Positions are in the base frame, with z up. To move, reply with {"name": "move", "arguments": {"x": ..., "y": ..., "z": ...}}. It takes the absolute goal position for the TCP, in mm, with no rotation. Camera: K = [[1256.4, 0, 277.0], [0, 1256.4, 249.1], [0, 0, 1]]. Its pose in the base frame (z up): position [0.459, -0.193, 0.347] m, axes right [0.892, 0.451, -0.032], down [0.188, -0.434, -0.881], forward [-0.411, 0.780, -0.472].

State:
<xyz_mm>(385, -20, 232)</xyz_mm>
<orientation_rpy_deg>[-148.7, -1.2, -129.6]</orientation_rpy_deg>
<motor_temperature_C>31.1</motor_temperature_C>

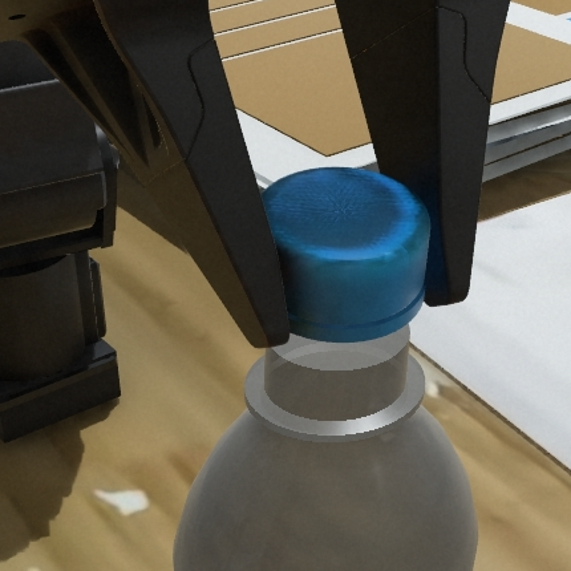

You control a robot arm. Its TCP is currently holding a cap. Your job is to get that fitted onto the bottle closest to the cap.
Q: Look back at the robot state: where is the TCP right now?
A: (385, -20, 232)
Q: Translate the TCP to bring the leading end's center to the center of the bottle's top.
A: {"name": "move", "arguments": {"x": 386, "y": -22, "z": 224}}
